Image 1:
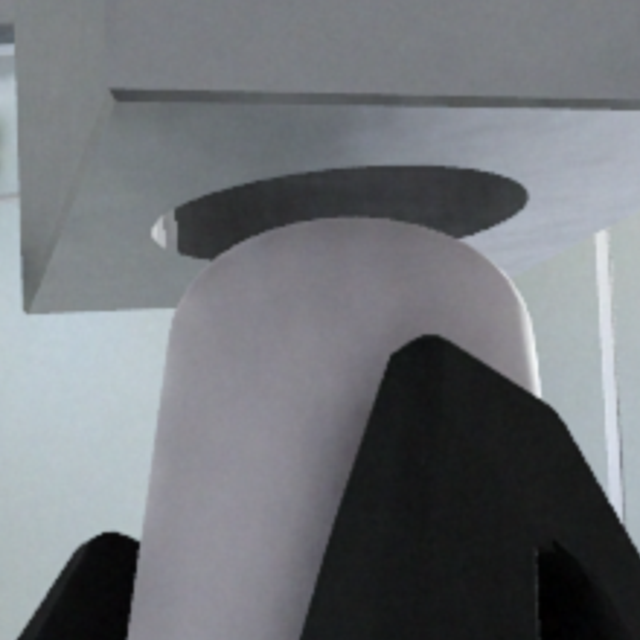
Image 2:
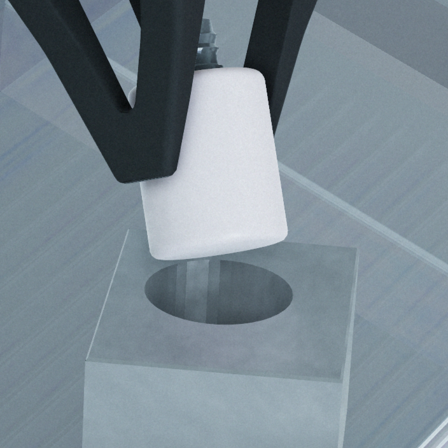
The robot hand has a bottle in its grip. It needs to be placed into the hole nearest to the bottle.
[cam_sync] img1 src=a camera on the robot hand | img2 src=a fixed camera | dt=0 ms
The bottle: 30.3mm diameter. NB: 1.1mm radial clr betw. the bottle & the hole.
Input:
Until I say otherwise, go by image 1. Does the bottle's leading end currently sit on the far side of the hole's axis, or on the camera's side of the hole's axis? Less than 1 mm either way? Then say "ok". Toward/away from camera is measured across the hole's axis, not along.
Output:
ok
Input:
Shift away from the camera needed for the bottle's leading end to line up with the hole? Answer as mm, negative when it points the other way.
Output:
0.2
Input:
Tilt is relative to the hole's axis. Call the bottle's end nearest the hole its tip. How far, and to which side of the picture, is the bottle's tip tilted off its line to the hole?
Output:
4° to the right
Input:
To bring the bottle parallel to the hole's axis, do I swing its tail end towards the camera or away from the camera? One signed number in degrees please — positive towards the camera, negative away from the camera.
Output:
-31
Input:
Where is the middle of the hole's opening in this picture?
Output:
x=343, y=220
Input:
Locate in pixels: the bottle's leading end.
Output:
x=352, y=333
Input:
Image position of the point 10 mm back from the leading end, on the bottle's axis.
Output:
x=352, y=431
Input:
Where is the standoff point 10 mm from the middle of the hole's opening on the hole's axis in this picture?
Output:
x=354, y=334
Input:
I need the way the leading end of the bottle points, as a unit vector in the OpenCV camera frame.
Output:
[-0.04, -0.68, 0.73]
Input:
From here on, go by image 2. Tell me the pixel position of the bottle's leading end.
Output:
x=220, y=249
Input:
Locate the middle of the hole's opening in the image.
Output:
x=218, y=291
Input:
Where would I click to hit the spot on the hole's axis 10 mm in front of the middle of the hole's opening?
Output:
x=221, y=250
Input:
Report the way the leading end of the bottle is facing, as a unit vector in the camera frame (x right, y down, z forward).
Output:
[0.15, 0.98, -0.11]
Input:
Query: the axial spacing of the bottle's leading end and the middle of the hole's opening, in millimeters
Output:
10.0 mm
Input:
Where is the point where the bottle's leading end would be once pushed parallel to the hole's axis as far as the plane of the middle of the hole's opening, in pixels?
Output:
x=217, y=291
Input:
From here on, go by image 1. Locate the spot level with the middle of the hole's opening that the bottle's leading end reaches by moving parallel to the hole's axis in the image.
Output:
x=341, y=220
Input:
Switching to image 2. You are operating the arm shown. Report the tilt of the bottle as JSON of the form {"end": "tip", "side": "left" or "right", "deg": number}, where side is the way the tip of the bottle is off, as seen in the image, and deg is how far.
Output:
{"end": "tip", "side": "right", "deg": 12}
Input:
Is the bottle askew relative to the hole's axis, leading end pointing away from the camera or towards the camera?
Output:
towards
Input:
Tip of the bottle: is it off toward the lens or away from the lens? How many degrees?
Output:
Toward the lens, 30°
